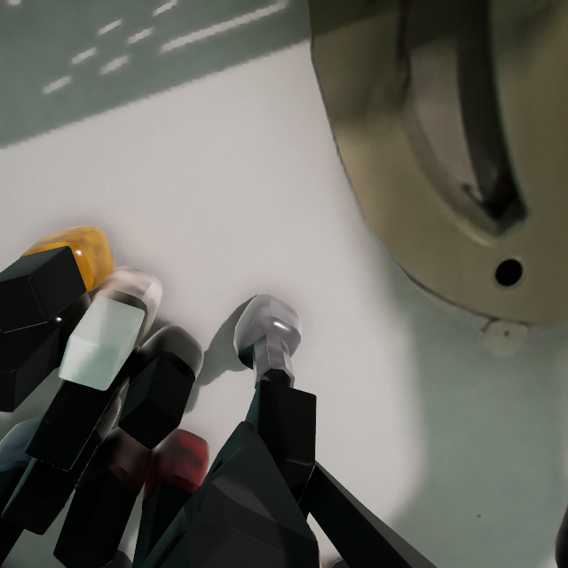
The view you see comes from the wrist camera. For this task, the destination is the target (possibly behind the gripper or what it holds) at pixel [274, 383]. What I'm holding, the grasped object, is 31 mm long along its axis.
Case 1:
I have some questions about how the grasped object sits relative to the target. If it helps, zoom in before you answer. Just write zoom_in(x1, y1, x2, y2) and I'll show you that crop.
zoom_in(170, 310, 350, 490)
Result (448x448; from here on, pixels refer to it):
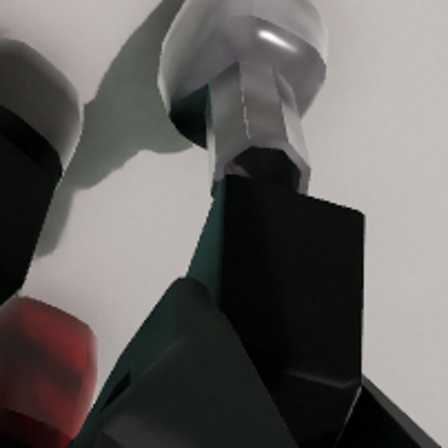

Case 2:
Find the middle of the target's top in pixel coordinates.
(260, 182)

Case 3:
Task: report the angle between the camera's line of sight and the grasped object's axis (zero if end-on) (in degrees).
35 deg

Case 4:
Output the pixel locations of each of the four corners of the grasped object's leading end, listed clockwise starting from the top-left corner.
(223, 170), (369, 213), (319, 331), (179, 292)

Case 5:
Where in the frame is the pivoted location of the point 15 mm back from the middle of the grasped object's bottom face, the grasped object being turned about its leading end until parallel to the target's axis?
(283, 321)

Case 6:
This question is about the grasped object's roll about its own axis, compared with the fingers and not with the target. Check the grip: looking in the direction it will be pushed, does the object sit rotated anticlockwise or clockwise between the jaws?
It sits rotated anticlockwise between the jaws.

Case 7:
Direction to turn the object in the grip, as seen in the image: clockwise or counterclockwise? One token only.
clockwise

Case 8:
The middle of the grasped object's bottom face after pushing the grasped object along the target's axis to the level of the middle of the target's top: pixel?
(261, 179)

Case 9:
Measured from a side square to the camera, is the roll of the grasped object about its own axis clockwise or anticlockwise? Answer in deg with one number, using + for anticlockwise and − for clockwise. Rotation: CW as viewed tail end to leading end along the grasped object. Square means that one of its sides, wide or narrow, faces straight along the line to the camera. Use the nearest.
-17

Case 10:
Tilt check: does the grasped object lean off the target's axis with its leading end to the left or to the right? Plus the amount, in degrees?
right, 6 deg

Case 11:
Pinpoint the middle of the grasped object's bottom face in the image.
(273, 253)

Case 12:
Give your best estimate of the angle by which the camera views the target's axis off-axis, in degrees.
29 deg

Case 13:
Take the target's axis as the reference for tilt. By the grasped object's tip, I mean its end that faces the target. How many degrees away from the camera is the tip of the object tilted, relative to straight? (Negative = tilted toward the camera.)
-2°

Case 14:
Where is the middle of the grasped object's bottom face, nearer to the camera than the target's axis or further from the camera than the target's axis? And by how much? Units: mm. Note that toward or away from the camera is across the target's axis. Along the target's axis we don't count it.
0 mm

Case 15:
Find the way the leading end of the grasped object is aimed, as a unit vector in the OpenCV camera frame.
[0.01, -0.34, 0.94]

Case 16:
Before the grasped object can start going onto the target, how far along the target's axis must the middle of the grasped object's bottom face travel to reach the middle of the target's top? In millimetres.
20 mm
